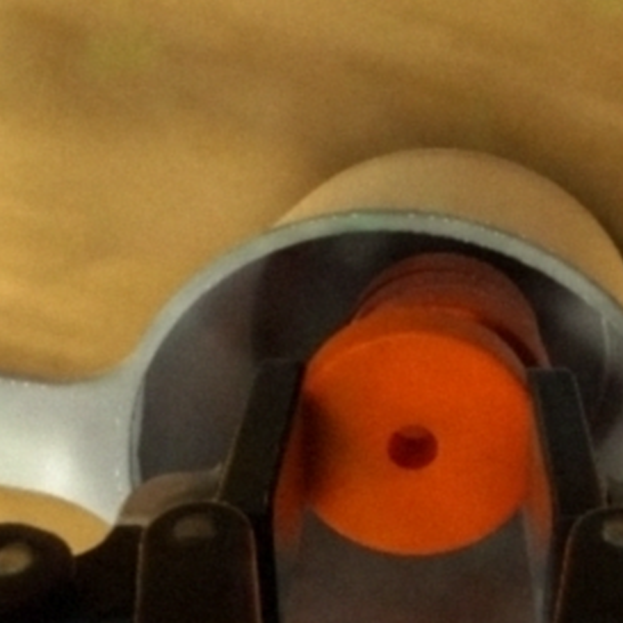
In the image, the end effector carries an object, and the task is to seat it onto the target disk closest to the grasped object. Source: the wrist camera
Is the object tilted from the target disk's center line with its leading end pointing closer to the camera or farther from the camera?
farther
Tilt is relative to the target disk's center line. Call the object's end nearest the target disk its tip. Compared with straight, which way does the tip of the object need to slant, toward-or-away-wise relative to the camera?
Toward the camera
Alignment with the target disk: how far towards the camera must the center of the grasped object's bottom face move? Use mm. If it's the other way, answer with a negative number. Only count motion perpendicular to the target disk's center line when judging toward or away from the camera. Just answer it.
-5.5
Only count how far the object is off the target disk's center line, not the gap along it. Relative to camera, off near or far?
Near
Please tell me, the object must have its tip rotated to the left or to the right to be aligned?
To the right.
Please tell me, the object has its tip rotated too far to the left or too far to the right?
Too far to the left.
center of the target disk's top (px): (440,408)
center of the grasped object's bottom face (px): (416,417)
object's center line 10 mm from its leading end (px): (415,449)
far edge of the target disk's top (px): (416,499)
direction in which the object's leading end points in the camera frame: [-0.03, -0.37, 0.93]
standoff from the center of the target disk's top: 15.0 mm
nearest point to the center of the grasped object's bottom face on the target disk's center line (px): (429,453)
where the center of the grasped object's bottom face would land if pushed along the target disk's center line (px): (428,374)
